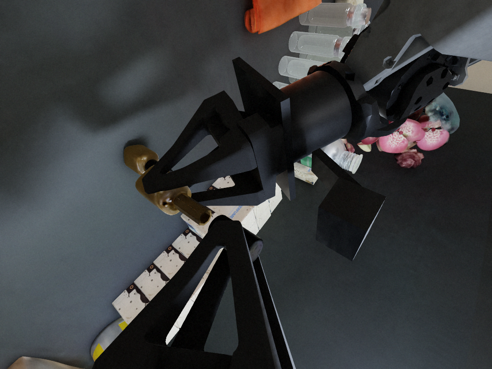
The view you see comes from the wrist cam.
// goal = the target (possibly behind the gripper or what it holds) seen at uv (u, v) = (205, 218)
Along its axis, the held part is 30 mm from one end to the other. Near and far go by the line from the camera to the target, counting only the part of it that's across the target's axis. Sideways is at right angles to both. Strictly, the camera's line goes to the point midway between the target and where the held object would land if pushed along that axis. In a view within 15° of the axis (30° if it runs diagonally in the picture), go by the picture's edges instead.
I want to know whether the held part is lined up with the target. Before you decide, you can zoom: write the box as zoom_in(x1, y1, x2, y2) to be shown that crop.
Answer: zoom_in(160, 160, 270, 270)
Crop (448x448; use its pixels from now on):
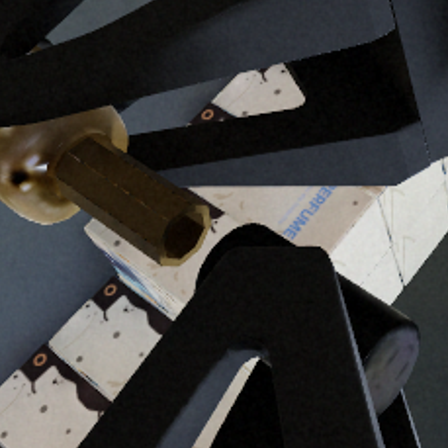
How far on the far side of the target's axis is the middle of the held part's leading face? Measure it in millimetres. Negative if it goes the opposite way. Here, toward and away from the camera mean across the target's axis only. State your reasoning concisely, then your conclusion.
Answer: Leading end at [231, 268], target at [184, 236]
Gap along the axis ≈ 14.6 mm
Pushed straight on, it lands at [164, 222]
Its miss has a component of 24.3 px closer to the camera
Scale that way ≈ 3.6 px/mm
Offset = 24.3 / 3.6 = 6.8 mm
Answer: -6.8
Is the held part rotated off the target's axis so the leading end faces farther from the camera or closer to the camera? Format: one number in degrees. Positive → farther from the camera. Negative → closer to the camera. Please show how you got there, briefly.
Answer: If it were straight, the held part would be seen about 60° from end-on
It's seen about 56° from end-on
Its back end leans 60 - 56 = 4° closer to the camera, so its leading end points farther from the camera
Answer: 4
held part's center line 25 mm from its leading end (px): [360, 357]
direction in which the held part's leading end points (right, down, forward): [-0.75, -0.38, 0.54]
